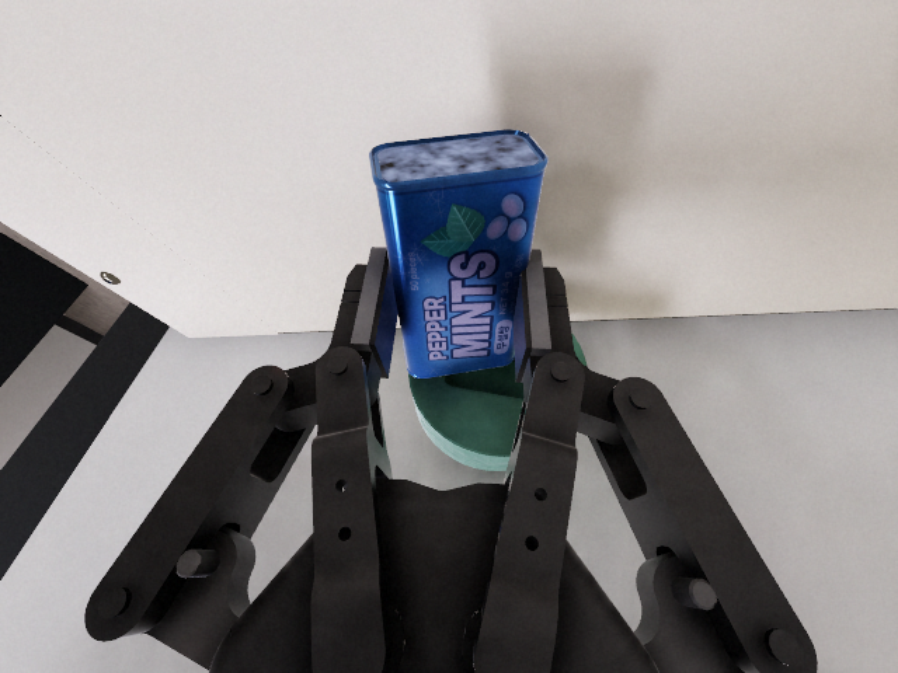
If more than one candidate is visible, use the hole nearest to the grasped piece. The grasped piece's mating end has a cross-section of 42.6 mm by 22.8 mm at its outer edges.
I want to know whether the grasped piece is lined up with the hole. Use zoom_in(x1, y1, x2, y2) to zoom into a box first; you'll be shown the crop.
zoom_in(290, 90, 690, 490)
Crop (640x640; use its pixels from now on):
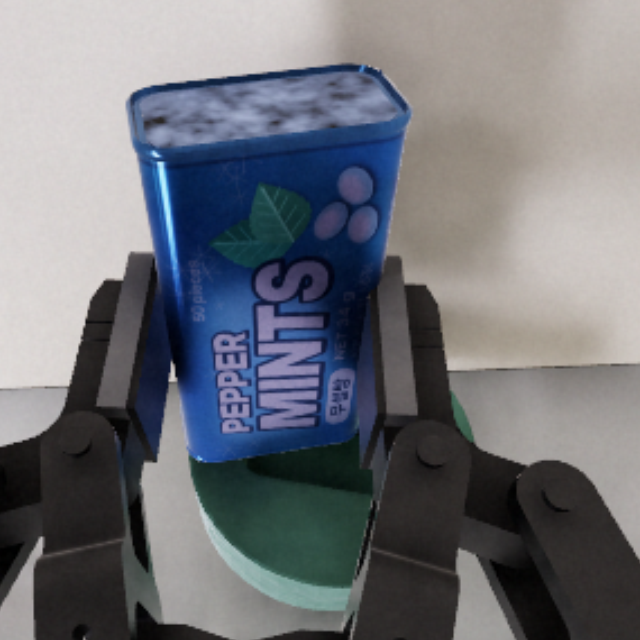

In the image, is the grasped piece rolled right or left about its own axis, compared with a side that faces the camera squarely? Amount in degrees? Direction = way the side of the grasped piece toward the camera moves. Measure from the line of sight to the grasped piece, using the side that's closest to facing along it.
12 degrees right

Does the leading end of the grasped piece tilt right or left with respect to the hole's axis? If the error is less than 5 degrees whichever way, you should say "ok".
ok

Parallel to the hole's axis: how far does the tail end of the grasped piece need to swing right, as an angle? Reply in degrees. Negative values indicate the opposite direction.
1
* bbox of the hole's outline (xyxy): [236, 386, 422, 503]
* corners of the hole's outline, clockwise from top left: (256, 386), (422, 412), (416, 503), (236, 471)
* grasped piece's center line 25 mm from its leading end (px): (269, 345)
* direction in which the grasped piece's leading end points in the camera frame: [0.01, 0.65, 0.76]

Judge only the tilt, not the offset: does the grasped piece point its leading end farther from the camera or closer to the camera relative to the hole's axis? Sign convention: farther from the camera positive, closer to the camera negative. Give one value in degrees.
-10

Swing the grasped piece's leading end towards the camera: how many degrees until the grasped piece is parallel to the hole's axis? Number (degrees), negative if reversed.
-10
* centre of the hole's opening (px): (331, 441)
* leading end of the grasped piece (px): (268, 416)

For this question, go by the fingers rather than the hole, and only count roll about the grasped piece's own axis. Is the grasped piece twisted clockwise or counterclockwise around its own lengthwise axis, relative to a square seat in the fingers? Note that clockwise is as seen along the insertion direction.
counterclockwise

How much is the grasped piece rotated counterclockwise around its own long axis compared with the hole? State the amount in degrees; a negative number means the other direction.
22

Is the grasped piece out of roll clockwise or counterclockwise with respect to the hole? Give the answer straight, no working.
counterclockwise
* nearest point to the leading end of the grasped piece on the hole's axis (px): (336, 417)
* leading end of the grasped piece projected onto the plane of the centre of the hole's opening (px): (268, 440)
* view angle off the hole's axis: 27 degrees
